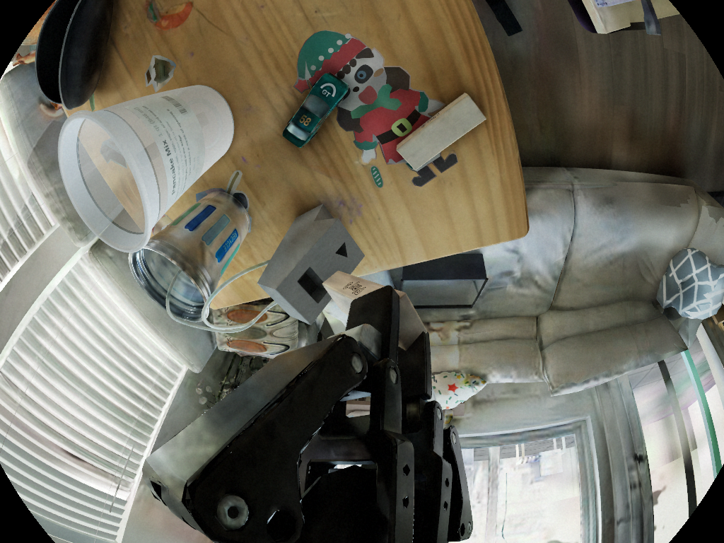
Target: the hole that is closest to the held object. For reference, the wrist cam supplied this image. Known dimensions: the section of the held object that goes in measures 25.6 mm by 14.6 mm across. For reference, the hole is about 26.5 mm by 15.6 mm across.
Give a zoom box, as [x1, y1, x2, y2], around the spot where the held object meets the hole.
[260, 180, 480, 400]
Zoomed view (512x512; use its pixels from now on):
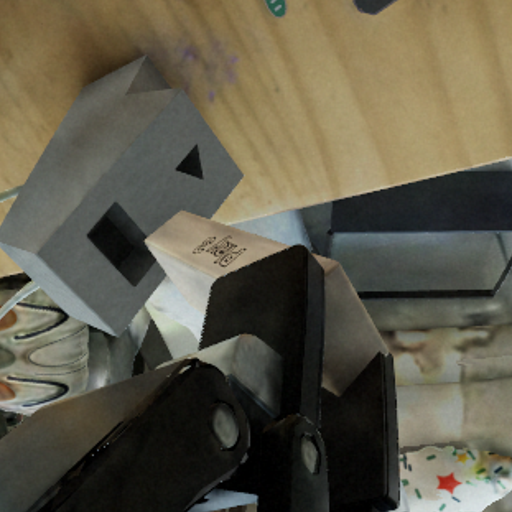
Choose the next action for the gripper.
Tilt the held object's back end 6.0 degrees toward the top of the picture and 12.7 degrees further from the camera, pivoting on its leading end. Twist it 7.3 degrees anticlockwise, as seen from its back end. Then guide it straight in.
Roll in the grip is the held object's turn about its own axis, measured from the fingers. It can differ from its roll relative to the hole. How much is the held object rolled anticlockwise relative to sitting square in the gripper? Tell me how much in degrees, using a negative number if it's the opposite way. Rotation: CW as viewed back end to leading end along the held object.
-8.4
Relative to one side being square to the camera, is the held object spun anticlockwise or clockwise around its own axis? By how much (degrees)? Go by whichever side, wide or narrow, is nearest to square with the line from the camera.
26.4 degrees clockwise
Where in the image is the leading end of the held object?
(185, 258)
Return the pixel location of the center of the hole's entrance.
(125, 245)
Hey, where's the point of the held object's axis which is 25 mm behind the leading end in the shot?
(224, 277)
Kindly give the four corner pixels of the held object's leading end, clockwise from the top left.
(142, 240), (181, 208), (226, 275), (190, 306)
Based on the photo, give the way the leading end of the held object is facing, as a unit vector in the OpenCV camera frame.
[-0.46, -0.13, 0.88]
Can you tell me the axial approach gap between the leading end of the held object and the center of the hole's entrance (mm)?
33.8
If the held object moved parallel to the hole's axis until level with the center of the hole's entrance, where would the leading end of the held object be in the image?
(124, 245)
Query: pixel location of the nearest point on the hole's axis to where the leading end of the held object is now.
(186, 258)
